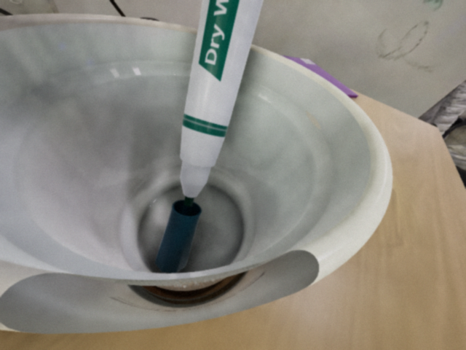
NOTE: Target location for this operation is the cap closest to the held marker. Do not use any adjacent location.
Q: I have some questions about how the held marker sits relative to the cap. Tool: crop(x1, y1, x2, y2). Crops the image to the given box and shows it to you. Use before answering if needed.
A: crop(150, 150, 250, 250)
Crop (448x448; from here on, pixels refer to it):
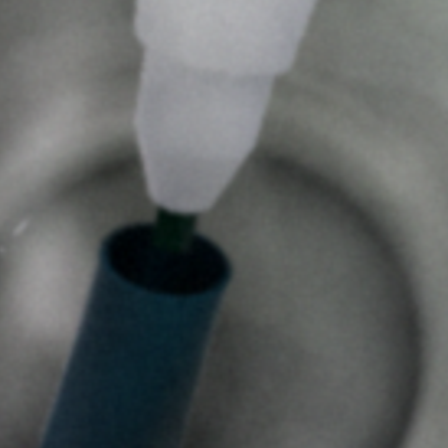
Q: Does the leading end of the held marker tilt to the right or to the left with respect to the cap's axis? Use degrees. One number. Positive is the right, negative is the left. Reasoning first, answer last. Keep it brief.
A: Leading end at [171, 253]
20 mm back along its center line: [209, 87]
If it were straight, that would be at [221, 89]
The difference has a component of 12.9 px to the left
At about 10.16 px/mm, that's 12.9 / 10.16 = 1.3 mm
Its back end leans asin(1.3 / 20) = 4° that way, so its leading end points to the right
Answer: +4
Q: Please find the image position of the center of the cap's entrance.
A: [167, 258]
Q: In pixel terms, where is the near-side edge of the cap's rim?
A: [157, 293]
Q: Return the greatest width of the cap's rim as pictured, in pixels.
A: 121
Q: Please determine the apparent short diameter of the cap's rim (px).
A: 67
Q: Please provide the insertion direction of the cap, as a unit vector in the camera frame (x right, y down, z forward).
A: [-0.34, 0.89, 0.30]
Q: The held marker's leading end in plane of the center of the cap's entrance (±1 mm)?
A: Yes
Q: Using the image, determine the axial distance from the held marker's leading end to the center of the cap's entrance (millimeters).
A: 0.7
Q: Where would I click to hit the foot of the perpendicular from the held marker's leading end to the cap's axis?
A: [169, 253]
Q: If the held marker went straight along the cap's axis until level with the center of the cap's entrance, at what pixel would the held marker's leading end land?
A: [170, 258]
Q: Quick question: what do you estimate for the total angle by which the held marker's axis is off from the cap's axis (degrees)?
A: 4
